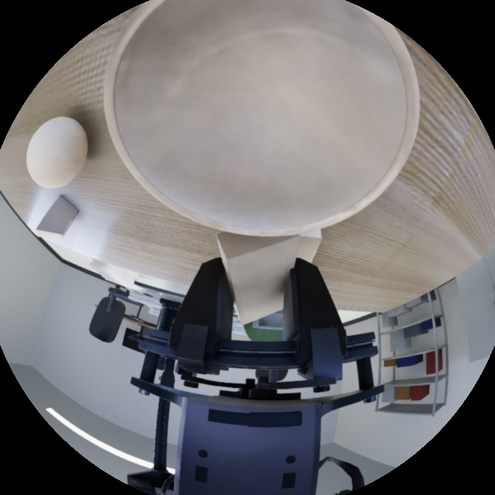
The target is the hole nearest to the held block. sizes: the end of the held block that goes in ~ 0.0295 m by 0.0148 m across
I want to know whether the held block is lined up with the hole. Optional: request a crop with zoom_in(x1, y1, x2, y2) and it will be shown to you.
zoom_in(190, 230, 320, 360)
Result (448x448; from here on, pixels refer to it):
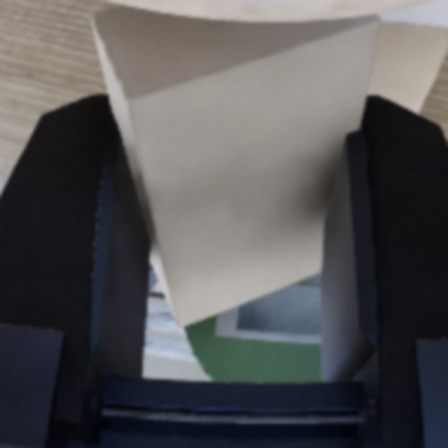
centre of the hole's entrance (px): [301, 300]
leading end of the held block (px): [239, 266]
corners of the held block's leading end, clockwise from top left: [150, 261], [293, 207], [329, 268], [178, 329]
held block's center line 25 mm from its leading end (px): [237, 192]
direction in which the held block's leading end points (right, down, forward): [0.06, 0.71, 0.70]
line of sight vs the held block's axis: 27°

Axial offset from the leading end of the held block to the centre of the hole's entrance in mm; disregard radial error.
Can't tell exactly from nearly end-on: about 29 to 46 mm. A side view would help.
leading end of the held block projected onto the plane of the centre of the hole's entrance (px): [243, 304]

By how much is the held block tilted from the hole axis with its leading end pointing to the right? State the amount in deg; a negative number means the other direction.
-1

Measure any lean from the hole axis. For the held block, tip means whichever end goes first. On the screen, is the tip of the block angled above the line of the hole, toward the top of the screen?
No

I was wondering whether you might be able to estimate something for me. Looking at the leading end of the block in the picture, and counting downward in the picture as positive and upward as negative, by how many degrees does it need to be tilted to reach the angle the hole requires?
-12°

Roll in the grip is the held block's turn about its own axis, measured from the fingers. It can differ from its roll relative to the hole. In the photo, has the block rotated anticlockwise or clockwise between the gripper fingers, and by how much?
It has rotated 25° anticlockwise between the fingers.

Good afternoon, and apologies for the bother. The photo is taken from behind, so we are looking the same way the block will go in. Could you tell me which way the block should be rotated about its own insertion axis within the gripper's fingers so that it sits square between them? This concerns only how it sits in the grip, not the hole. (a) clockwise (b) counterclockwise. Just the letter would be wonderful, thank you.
a

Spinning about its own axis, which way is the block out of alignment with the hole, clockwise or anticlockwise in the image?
It's out anticlockwise.

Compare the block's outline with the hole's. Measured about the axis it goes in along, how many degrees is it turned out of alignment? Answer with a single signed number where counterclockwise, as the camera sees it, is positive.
+30 degrees

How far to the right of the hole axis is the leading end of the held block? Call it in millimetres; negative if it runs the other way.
-13.7

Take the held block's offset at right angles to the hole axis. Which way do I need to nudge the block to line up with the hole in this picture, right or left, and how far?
Right, 13.7 mm

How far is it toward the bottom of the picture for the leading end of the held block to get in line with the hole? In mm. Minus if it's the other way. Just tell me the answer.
-0.3

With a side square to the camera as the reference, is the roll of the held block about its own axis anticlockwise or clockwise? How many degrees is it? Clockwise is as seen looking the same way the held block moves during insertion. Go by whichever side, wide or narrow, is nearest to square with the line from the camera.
anticlockwise, 23°
